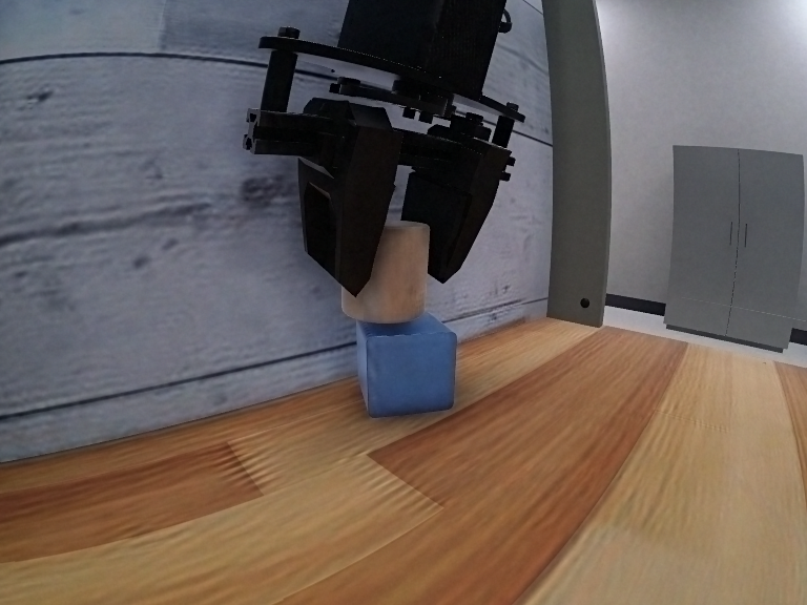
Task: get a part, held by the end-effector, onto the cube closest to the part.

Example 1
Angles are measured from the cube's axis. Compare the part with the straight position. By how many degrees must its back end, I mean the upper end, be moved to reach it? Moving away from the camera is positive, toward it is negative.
+4°
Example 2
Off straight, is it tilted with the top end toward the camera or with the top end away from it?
Top toward
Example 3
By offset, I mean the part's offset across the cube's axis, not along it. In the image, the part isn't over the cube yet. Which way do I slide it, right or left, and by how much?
Right, 6.8 mm
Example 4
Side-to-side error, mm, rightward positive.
-6.8 mm
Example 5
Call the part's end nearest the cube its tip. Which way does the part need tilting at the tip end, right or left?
Right
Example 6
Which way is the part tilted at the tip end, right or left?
Left
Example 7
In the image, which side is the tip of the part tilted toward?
Left
